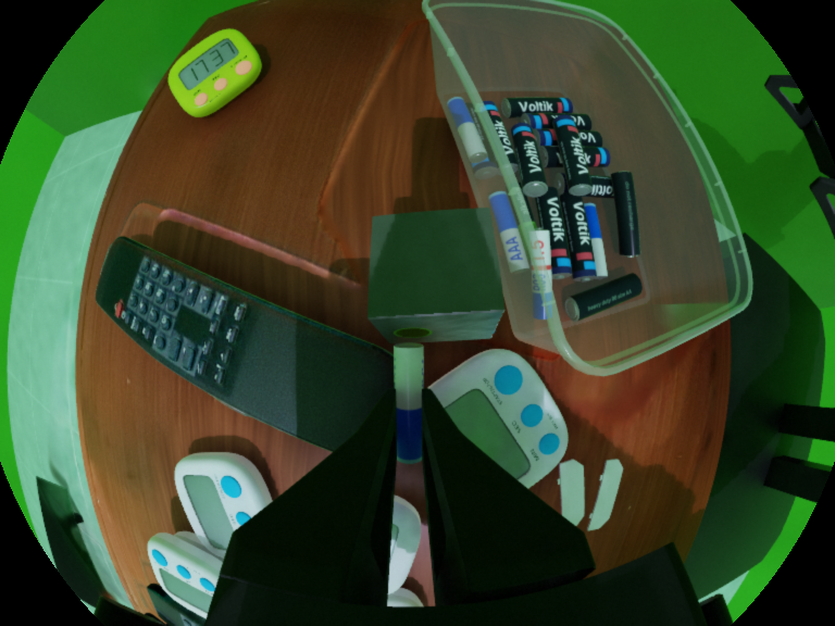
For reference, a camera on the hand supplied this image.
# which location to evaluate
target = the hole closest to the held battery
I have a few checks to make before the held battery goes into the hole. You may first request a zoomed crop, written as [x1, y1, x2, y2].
[330, 290, 480, 440]
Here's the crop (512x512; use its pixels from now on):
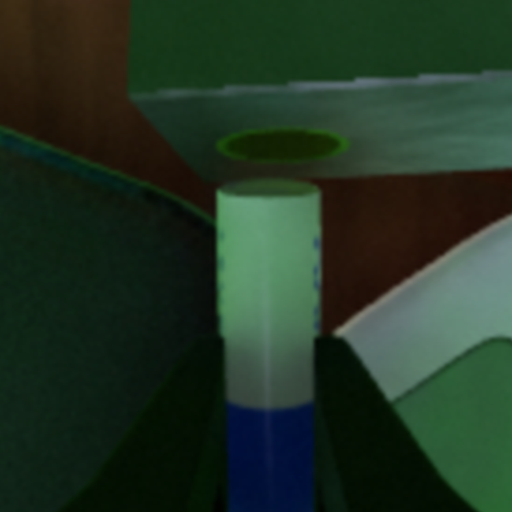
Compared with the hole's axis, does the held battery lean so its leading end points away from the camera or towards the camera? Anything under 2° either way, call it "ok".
towards
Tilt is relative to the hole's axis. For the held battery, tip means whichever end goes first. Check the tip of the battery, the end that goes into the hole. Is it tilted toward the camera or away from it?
Toward the camera
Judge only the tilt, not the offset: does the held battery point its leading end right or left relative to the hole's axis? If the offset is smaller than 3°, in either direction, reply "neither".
neither
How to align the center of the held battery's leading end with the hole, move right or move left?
right
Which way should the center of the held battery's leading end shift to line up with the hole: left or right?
right
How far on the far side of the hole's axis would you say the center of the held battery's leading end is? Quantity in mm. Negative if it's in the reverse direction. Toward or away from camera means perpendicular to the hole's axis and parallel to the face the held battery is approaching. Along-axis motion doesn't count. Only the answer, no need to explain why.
1.9
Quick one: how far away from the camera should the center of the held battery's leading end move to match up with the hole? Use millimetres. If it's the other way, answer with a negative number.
-1.9
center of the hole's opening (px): (282, 146)
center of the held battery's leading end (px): (268, 185)
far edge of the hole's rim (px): (282, 160)
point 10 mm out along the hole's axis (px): (284, 244)
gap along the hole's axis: 3.6 mm
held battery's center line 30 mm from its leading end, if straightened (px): (273, 484)
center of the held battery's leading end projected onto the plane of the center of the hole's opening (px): (267, 151)
